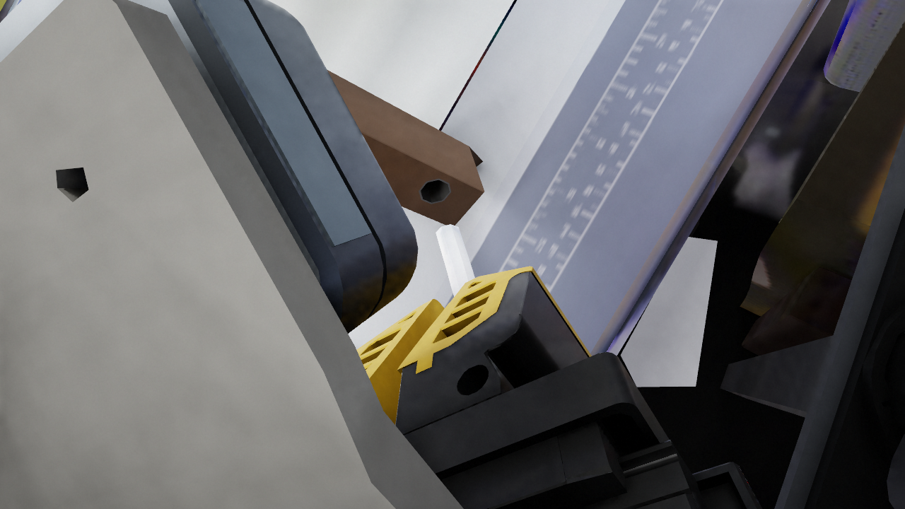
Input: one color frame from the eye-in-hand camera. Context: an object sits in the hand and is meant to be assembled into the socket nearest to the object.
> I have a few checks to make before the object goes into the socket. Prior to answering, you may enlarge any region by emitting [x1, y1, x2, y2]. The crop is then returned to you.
[320, 110, 530, 320]
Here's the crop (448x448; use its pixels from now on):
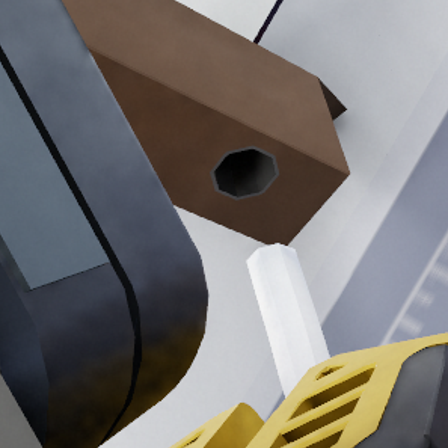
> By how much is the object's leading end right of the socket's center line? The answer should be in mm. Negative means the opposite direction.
1.1
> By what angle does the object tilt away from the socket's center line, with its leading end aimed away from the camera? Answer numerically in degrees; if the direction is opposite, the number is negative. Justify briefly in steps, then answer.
Leading end at (272, 260)
20 mm back along its center line: (298, 361)
If it were straight, that would be at (294, 353)
The difference has a component of 9.8 px away from the camera
At about 4.38 px/mm, that's 9.8 / 4.38 = 2.2 mm
Its back end leans asin(2.2 / 20) = 6° that way, so its leading end points toward the camera
Answer: -6
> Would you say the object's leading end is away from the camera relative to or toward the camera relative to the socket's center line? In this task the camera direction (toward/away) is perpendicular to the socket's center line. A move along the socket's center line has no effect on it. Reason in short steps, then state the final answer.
Leading end at (272, 260), socket at (244, 173)
Gap along the axis ≈ 29.1 mm
Pushed straight in, it lands at (245, 149)
Its miss has a component of 22.6 px toward the camera
Scale that way ≈ 4.36 px/mm
Offset = 22.6 / 4.36 = 5.2 mm
Answer: toward
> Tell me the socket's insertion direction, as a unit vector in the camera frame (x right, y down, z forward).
[-0.17, -0.71, 0.68]
